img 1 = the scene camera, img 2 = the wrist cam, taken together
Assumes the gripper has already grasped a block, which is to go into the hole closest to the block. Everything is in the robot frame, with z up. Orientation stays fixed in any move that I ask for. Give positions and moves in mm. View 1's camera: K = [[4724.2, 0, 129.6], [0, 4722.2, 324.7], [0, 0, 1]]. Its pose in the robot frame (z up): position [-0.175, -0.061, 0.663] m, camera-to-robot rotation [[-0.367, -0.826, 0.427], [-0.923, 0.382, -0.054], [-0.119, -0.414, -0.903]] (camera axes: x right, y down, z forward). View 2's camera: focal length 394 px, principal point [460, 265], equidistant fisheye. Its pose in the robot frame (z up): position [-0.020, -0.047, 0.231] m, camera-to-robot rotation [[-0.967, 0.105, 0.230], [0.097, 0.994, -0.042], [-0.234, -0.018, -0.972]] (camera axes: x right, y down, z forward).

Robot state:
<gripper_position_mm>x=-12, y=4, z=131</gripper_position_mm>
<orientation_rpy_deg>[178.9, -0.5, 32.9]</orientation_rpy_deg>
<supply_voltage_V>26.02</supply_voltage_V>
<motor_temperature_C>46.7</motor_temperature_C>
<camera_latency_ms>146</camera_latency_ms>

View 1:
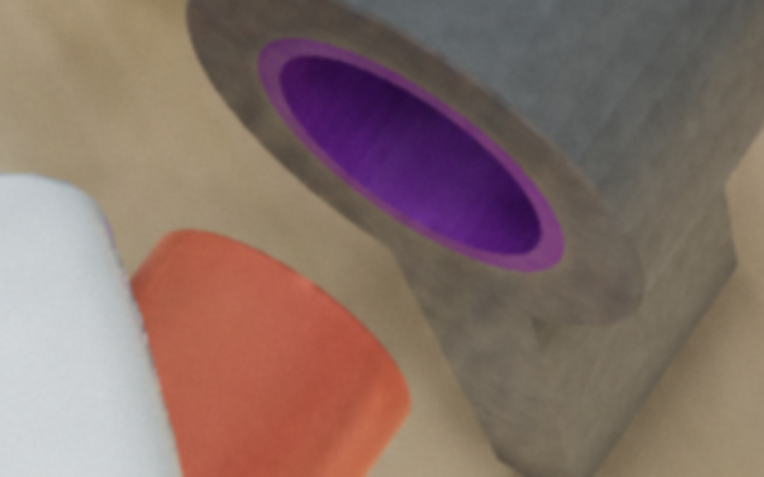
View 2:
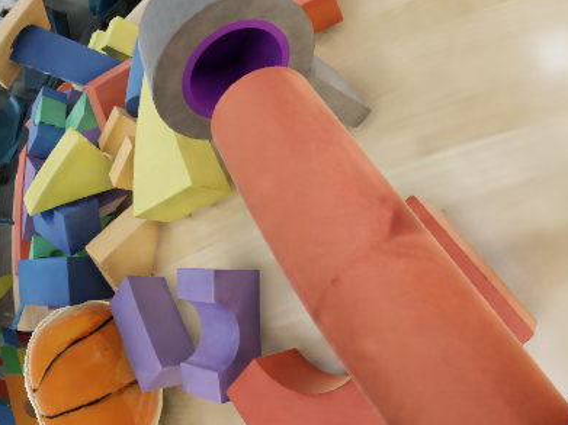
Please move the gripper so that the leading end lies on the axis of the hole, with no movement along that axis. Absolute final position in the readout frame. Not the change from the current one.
x=-12, y=4, z=131
